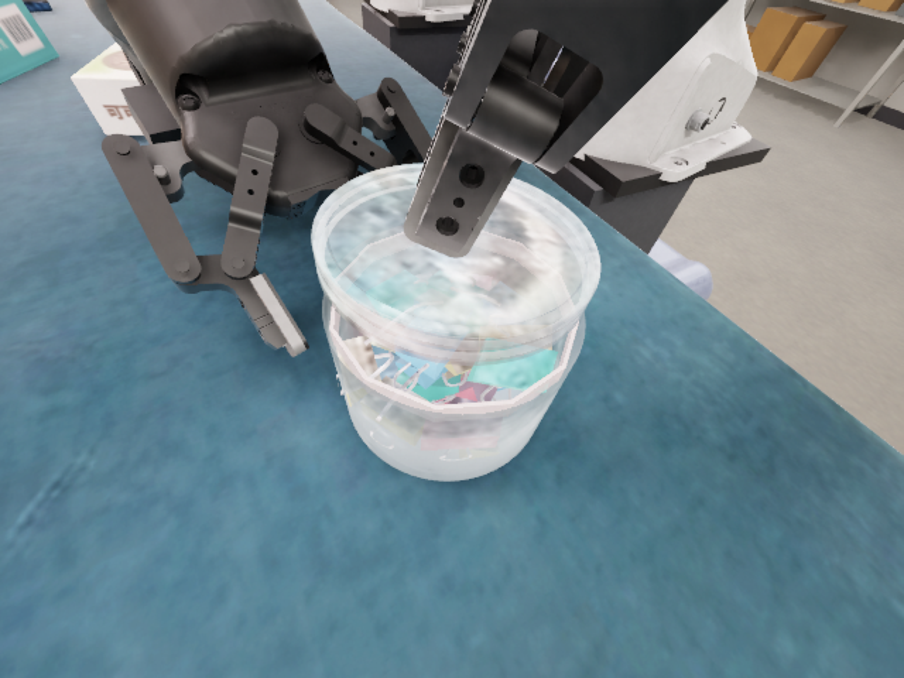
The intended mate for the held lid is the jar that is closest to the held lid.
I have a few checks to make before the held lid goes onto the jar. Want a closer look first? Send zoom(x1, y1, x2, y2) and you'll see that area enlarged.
zoom(190, 10, 720, 540)
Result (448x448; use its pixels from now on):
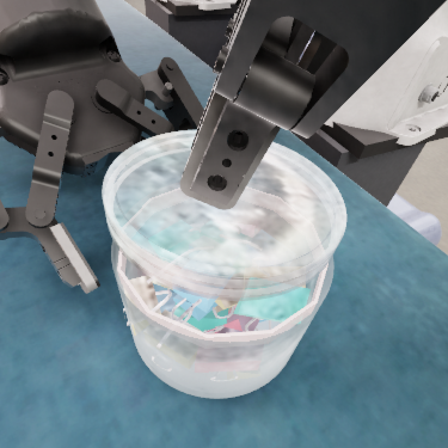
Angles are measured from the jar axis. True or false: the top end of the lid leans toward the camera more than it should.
False
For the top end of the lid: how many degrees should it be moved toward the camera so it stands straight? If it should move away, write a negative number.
+2.3°
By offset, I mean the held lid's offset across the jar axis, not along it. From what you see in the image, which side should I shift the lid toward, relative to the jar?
The right
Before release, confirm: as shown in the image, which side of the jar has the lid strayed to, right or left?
Left
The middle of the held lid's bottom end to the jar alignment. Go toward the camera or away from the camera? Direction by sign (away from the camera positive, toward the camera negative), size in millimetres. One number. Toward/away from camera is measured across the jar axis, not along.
-13
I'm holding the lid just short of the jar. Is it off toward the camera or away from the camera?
It's off away from the camera.
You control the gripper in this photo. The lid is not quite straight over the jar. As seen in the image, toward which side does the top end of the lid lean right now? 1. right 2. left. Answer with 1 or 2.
1
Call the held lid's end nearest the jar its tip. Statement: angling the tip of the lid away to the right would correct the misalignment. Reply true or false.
true
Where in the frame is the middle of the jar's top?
(224,244)
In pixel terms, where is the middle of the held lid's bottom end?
(224,209)
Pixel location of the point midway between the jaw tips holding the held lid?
(216,163)
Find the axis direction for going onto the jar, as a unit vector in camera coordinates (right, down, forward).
[-0.08, 0.62, 0.78]
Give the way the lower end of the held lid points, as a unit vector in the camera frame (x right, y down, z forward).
[-0.12, 0.64, 0.76]
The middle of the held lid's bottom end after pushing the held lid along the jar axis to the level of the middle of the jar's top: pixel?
(223,224)
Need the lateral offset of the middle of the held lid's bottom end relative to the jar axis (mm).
13 mm
